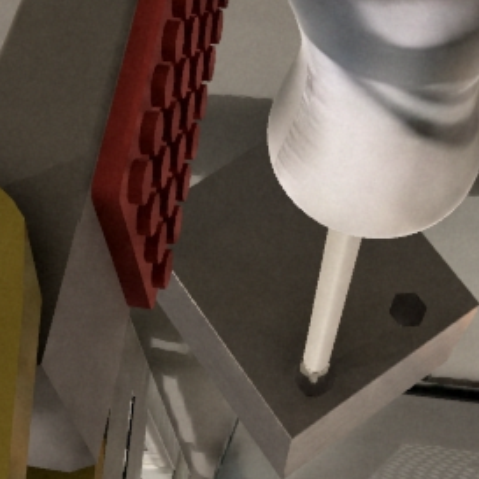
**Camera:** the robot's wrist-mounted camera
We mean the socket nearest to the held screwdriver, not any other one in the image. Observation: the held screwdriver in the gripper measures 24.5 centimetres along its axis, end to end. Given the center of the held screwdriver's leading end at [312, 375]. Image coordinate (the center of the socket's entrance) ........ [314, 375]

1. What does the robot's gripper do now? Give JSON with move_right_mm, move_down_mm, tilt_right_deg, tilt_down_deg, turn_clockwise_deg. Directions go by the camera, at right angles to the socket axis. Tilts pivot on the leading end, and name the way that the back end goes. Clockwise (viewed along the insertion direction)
{"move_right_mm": 0.5, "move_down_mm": -0.1, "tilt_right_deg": 0, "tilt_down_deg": 0, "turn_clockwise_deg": 0}

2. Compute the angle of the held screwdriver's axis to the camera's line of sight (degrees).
15

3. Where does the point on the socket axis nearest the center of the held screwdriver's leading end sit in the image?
[314, 374]

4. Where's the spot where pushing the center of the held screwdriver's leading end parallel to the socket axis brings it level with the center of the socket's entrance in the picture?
[312, 376]

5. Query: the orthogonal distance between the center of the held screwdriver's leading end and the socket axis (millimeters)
0.5
